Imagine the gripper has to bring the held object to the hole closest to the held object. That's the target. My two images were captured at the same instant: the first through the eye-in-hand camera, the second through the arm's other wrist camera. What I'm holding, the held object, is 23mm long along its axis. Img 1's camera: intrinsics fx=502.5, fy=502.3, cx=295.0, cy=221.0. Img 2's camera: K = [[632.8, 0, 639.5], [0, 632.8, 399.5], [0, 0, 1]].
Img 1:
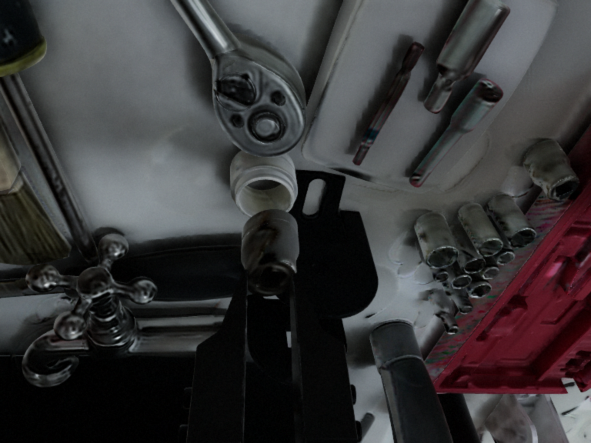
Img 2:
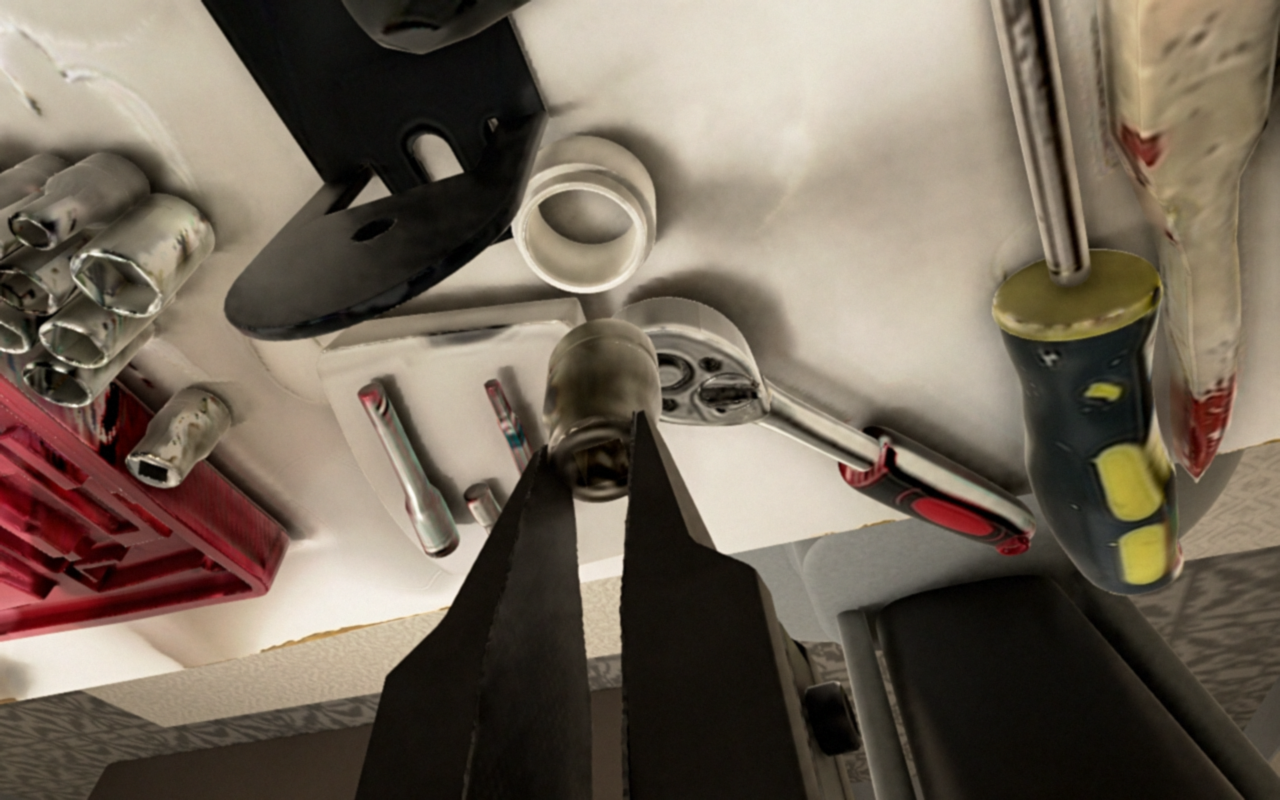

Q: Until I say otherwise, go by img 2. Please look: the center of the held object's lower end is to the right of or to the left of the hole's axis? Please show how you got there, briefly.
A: Leading end at x=603, y=367, hole at x=582, y=240
Gap along the axis ≈ 27.6 mm
Pushed straight in, it lands at x=609, y=278
Its miss has a component of 31.0 px to the right
Scale that way ≈ 5.18 px/mm
Offset = 31.0 / 5.18 = 6.0 mm
Answer: Right
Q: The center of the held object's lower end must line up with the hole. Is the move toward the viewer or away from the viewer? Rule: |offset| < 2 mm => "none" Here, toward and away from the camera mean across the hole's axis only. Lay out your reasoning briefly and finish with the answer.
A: Img 2: leading end at x=603, y=367, hole at x=582, y=240
Img 1: leading end at x=269, y=229, hole at x=264, y=200
Let g be the gap along the axis, d the offset away from img 2's camera, and s the offset to the right in img 2
s ≈ 6.0 mm
In img 2 it looks 19.6 mm out along the axis: 0.48 g + 0.87 d - 0.04 s = 19.6
In img 1 it looks 10.4 mm out along the axis: 0.64 g - 0.58 d - 0.5 s = 10.4
Solving: g = 27.7 mm, d = 7.5 mm
Answer: Toward
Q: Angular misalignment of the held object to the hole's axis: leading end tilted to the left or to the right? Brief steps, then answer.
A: Leading end at x=603, y=367
20 mm back along its center line: x=607, y=456
If it were straight, that would be at x=596, y=456
The difference has a component of 10.4 px to the right
At about 7.0 px/mm, that's 10.4 / 7.0 = 1.5 mm
Its rear end leans asin(1.5 / 20) = 4° that way, so its leading end points to the left
Answer: Left
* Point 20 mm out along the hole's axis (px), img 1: x=268, y=234
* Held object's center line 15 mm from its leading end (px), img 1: x=269, y=259
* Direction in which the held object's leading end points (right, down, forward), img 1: [-0.05, -0.65, 0.76]
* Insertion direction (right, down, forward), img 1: [-0.12, -0.67, 0.73]
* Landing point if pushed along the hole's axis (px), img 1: x=263, y=181
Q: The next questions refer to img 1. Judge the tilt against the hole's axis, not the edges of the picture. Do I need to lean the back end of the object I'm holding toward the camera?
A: No.
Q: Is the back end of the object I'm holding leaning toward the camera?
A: Yes.
